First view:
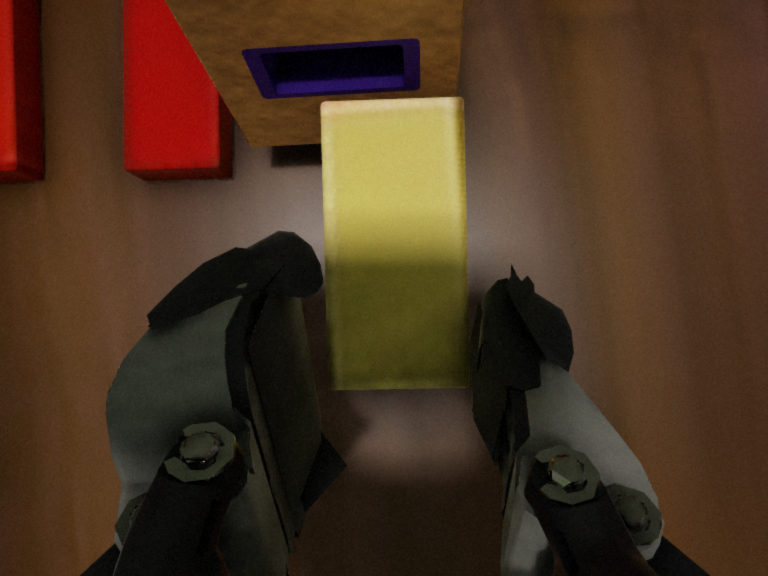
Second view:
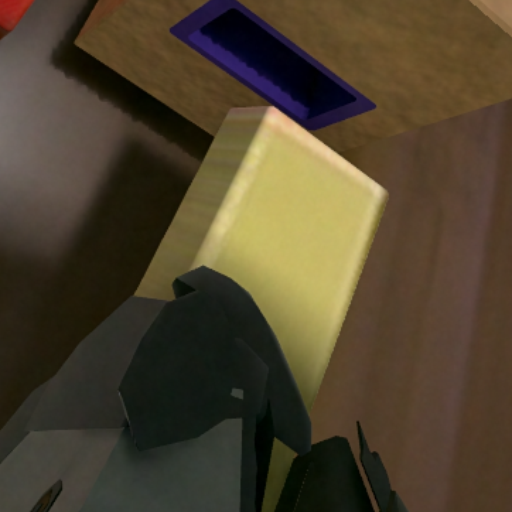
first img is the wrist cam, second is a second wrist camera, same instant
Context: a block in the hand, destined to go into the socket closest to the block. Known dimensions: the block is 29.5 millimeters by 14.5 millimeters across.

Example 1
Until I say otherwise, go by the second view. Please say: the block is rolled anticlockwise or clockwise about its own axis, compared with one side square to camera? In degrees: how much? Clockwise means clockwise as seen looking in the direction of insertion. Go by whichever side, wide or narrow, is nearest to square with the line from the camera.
33° clockwise
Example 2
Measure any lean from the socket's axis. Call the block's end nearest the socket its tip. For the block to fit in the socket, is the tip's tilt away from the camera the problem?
No
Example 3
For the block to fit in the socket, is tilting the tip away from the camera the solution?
Yes
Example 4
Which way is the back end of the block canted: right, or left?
It's canted left.
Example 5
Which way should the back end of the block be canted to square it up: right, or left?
It should be canted right.
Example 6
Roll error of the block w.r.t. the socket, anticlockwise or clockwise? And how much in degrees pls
1° clockwise
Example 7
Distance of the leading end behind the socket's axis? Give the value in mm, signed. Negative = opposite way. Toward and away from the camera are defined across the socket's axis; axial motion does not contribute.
6
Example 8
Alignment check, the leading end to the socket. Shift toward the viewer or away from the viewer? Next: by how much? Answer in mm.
6 mm toward
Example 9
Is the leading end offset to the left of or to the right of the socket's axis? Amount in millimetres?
10 mm right
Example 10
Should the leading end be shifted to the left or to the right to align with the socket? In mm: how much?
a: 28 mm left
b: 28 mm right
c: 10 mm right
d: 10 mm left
d
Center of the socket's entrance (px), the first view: (335, 70)
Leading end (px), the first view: (392, 107)
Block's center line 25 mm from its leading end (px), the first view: (395, 223)
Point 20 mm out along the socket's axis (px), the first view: (336, 153)
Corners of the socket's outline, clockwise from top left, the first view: (258, 53), (402, 44), (405, 86), (276, 94)
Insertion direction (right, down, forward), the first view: [-0.03, -0.97, 0.25]
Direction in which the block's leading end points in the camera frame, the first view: [-0.03, -1.00, -0.02]
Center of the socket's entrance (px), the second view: (271, 68)
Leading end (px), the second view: (309, 148)
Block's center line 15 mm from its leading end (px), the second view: (275, 226)
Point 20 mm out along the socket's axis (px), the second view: (242, 163)
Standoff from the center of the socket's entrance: 10 mm
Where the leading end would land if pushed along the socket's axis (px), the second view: (320, 102)
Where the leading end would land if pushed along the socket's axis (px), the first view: (391, 66)
